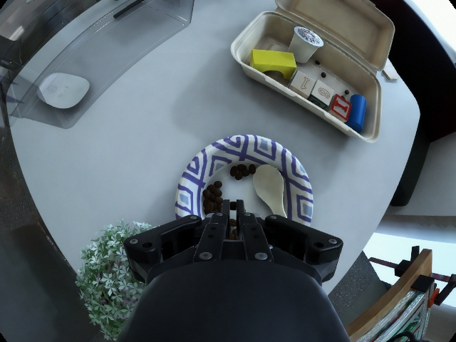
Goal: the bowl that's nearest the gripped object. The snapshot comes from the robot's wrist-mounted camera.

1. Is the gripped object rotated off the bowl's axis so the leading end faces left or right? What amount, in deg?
Unclear from this view: somewhere between 18° left and 31° right. I'd look again from closer, or from another side.
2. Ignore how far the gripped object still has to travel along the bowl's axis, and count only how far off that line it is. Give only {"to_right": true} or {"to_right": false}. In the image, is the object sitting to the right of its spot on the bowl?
{"to_right": false}
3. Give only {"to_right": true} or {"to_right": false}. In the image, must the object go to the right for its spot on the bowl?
{"to_right": true}
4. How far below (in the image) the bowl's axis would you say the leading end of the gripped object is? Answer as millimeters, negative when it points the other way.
-0.5
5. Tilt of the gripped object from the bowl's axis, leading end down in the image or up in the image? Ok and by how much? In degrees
Unclear from this view: probably between 37° up and 11° down. A closer look or another angle would help.
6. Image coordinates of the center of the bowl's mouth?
[249, 205]
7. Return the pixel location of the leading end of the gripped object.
[233, 205]
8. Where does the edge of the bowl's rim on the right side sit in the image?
[307, 203]
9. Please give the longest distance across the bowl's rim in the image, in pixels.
125
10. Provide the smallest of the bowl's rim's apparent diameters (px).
122
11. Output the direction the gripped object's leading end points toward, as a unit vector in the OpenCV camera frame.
[-0.05, -0.14, 0.99]
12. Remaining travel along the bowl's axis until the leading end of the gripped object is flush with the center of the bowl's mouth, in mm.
Can't tell exactly when looking along the axis: probably 0 to 15 mm. A look from the side would help.
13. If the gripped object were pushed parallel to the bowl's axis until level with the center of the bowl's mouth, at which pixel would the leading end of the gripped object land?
[232, 205]
